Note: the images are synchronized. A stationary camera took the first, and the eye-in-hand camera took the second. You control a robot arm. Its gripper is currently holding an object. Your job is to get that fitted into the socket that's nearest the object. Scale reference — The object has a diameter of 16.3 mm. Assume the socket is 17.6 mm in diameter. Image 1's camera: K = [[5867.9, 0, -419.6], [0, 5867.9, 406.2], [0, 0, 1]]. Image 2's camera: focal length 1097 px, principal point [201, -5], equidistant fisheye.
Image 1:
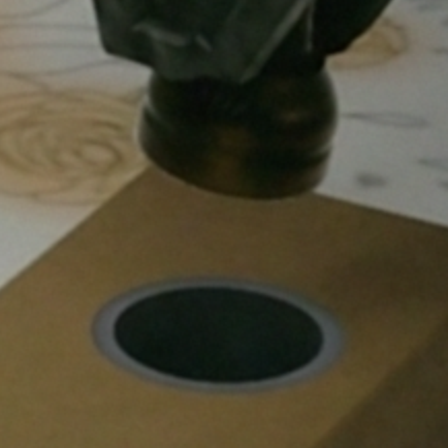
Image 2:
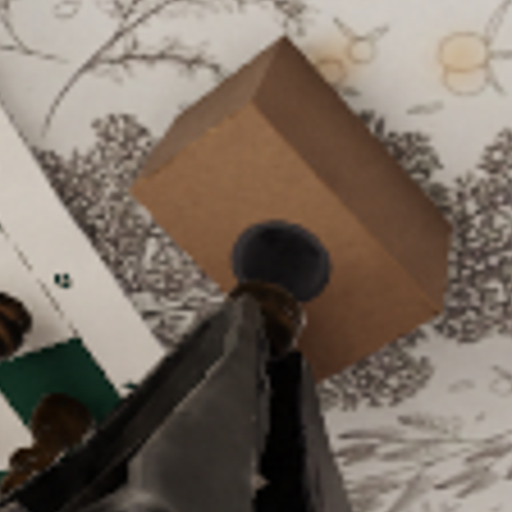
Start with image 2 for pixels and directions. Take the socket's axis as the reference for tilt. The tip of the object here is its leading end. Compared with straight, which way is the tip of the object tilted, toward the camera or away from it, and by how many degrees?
Toward the camera, 9°
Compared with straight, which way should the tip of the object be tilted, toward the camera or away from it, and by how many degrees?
Away from the camera, 9°
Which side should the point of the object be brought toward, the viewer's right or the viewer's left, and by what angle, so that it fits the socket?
The viewer's left, 2°
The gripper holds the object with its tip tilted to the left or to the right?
The tip is tilted to the right.
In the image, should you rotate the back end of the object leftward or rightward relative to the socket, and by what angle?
Rightward, 2°
